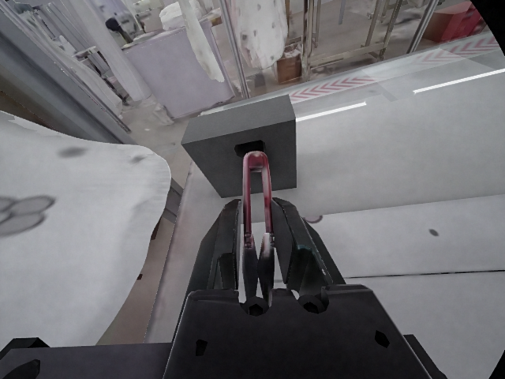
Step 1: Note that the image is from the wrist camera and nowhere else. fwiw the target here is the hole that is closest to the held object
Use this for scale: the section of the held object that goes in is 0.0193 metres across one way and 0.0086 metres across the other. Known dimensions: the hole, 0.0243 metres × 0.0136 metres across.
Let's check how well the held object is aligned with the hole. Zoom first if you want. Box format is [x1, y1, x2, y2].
[190, 90, 320, 220]
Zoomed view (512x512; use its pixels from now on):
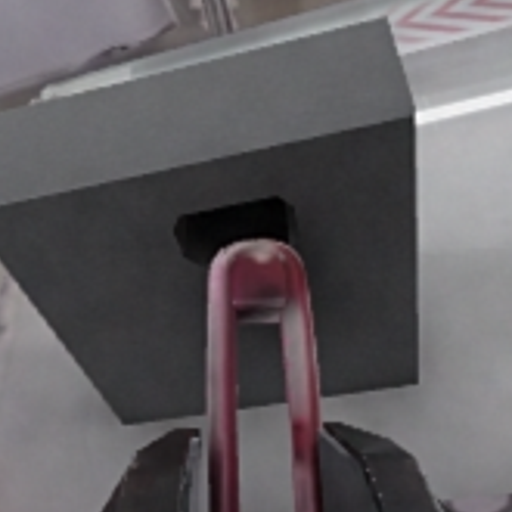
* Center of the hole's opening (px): [236, 232]
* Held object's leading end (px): [256, 246]
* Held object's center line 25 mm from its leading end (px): [261, 357]
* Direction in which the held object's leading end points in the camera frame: [-0.02, -0.91, 0.41]
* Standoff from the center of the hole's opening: 0.13 cm
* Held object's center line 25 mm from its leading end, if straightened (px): [259, 342]
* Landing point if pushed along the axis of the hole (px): [256, 242]
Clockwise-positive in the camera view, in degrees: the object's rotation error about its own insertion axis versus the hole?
13°
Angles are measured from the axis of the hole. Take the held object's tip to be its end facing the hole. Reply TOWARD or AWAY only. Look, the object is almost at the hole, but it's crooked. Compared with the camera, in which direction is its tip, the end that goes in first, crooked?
TOWARD
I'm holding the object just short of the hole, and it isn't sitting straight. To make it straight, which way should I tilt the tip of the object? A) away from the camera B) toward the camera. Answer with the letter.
A
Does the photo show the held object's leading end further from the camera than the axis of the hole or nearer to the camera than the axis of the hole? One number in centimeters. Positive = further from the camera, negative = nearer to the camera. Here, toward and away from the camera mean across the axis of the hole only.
+0.26
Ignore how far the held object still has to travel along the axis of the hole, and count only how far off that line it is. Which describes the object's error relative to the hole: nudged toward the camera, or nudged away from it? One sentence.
It's nudged away from the camera.
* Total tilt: 11°
